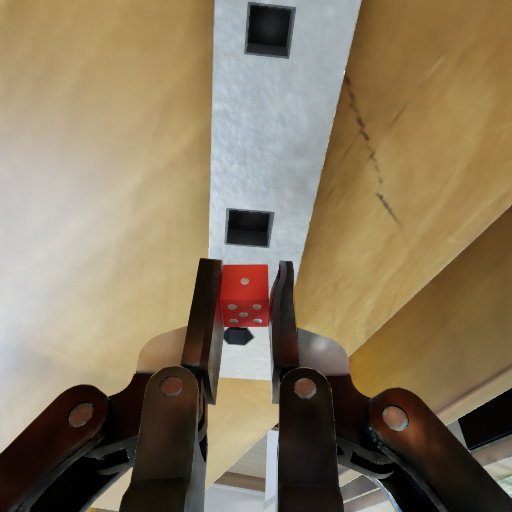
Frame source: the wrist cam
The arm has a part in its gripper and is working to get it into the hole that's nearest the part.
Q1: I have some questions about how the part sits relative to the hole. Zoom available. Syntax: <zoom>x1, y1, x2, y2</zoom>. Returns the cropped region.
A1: <zoom>120, 160, 300, 340</zoom>
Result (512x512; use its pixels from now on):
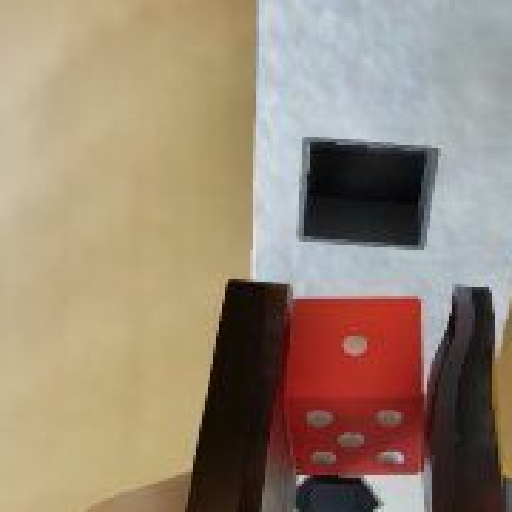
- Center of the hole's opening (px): [365, 195]
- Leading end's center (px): [359, 336]
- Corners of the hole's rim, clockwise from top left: [308, 141], [433, 152], [419, 246], [302, 236]
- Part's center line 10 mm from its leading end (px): [356, 407]
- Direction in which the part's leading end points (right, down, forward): [0.01, -0.72, 0.69]
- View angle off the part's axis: 50 degrees
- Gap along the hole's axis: 21.9 mm
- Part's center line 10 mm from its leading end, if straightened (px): [355, 403]
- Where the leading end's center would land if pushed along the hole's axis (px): [364, 214]

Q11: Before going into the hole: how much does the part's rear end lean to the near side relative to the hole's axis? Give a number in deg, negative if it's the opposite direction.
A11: -4

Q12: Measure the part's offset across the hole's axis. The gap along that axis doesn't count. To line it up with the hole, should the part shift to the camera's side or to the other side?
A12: the camera's side

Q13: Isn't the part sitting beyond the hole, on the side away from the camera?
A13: Yes

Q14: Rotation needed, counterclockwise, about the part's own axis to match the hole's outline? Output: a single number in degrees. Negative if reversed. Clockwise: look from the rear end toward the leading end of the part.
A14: -6

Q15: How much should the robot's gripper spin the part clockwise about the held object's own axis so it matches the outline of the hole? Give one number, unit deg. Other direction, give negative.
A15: +6

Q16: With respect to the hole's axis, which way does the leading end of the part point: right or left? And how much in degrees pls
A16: Left, 1 degree

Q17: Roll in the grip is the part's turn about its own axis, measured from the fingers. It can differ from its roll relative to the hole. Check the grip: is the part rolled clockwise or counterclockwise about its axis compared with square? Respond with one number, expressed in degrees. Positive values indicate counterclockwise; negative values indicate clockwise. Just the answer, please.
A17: 0
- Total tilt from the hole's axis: 4 degrees
